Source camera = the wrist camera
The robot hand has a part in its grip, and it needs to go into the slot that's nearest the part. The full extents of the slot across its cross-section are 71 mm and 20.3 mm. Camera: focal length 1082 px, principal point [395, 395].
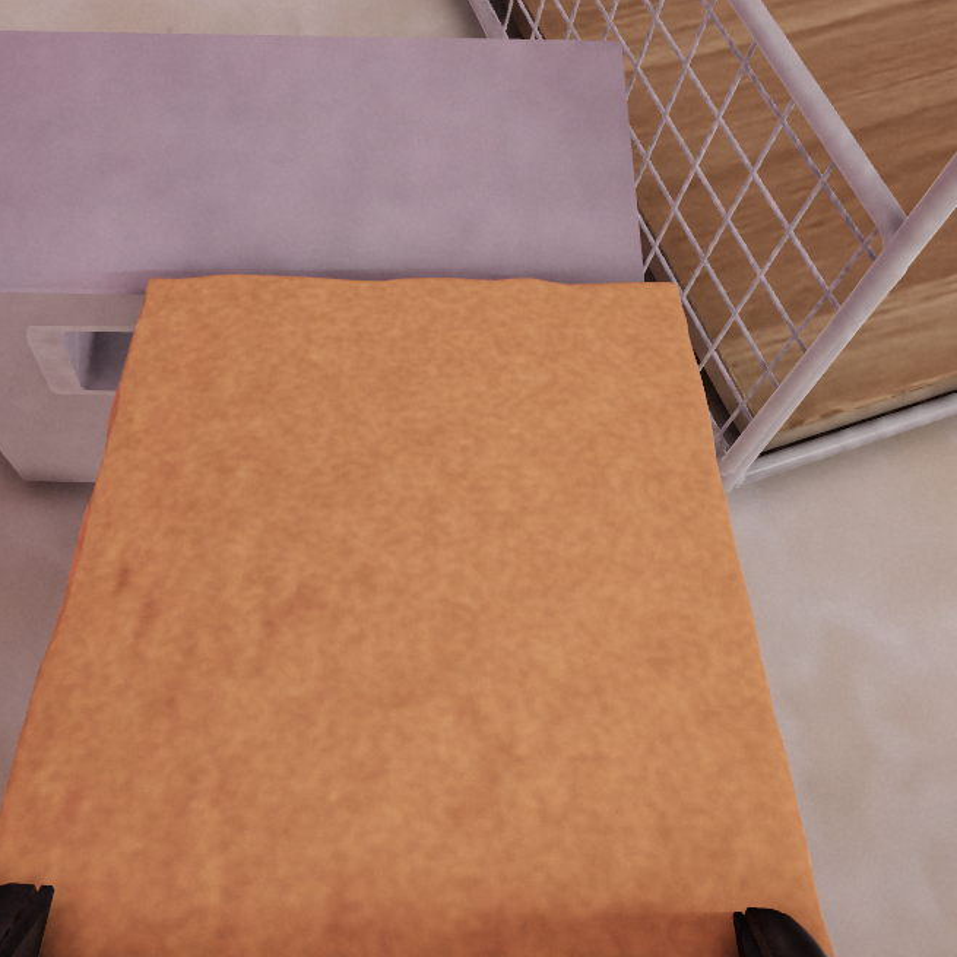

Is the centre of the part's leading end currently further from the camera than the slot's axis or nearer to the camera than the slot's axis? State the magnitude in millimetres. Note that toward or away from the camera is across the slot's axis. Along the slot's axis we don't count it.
Nearer, 30.0 mm
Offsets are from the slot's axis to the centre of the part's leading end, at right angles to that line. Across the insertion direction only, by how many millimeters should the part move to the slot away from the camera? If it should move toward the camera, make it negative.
+30.0 mm
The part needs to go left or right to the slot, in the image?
Left
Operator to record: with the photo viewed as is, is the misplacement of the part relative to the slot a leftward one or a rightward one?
Rightward
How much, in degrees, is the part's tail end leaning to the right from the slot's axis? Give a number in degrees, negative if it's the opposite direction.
-1.5
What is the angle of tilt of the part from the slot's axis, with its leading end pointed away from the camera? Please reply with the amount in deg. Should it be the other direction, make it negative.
15.3
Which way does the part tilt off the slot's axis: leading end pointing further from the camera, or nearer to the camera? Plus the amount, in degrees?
Further, 15.3°
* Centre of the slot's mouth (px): [288, 365]
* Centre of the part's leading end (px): [403, 324]
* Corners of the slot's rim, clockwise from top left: [51, 328], [516, 337], [504, 399], [85, 390]
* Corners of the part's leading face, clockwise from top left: [135, 266], [676, 278], [651, 378], [158, 366]
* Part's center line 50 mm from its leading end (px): [390, 668]
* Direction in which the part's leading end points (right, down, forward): [0.03, -0.73, 0.68]
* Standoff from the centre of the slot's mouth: 9.4 mm
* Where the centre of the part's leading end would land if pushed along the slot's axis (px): [405, 265]
